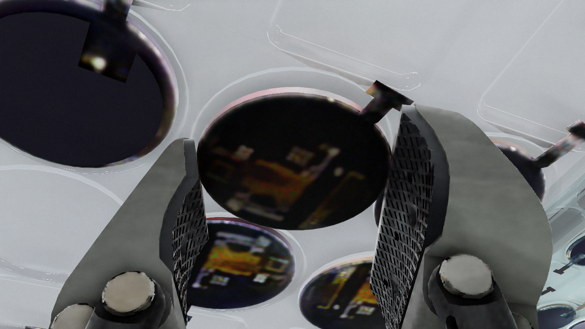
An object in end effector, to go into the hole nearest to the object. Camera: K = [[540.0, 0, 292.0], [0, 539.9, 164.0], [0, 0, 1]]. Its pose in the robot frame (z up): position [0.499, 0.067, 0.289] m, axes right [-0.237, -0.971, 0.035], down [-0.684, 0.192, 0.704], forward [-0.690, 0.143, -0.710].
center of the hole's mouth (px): (292, 152)
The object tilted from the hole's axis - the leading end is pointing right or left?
right
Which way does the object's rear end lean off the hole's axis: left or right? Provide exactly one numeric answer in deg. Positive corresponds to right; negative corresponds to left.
-3.1
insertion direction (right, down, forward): [-0.03, -0.70, 0.71]
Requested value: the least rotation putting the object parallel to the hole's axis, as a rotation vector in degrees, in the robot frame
[3, 0, 0]
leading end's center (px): (294, 162)
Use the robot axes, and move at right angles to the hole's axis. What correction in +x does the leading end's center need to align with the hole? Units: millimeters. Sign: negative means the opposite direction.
0.7
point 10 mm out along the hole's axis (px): (294, 183)
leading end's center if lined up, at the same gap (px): (293, 160)
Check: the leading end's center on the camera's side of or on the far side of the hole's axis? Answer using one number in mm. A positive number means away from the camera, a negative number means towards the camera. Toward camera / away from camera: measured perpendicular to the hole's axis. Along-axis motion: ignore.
0.7
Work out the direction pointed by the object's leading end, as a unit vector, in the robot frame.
[0.00, -0.06, -1.00]
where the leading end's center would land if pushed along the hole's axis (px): (293, 155)
